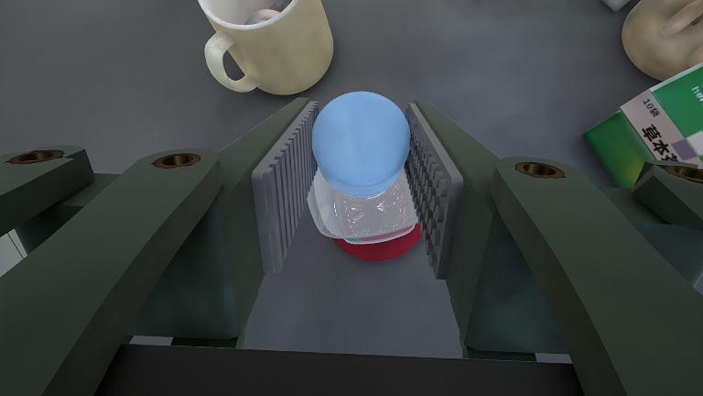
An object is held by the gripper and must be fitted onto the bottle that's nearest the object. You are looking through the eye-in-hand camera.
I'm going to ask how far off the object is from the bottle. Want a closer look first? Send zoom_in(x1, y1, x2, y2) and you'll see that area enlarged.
zoom_in(230, 80, 420, 270)
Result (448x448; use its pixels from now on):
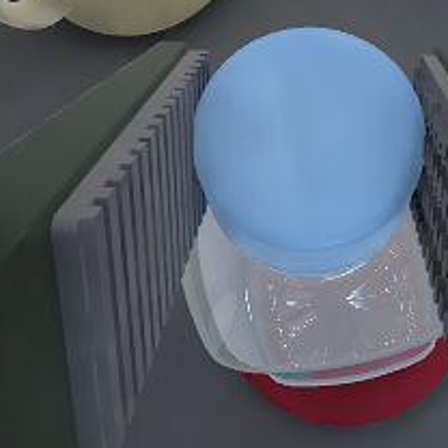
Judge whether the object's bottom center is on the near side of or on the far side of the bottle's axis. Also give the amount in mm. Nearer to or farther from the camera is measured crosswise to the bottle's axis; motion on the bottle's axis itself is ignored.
1.9 mm to the near side
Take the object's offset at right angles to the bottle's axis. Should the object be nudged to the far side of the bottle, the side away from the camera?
Yes
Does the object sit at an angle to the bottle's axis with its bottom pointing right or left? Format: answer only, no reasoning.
Left
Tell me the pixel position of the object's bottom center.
[308, 175]
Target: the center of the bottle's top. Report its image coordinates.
[311, 189]
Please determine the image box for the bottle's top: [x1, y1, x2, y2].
[214, 95, 410, 286]
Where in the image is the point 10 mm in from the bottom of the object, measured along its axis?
[308, 155]
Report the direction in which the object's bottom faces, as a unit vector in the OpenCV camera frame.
[0.03, 0.16, 0.99]
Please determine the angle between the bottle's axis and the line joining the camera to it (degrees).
16.3
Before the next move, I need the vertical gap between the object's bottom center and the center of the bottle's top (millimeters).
13.9
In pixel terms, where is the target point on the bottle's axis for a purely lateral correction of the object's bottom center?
[305, 164]
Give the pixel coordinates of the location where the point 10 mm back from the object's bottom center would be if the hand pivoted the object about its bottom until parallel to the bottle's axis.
[303, 155]
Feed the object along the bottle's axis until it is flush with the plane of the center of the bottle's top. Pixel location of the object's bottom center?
[314, 199]
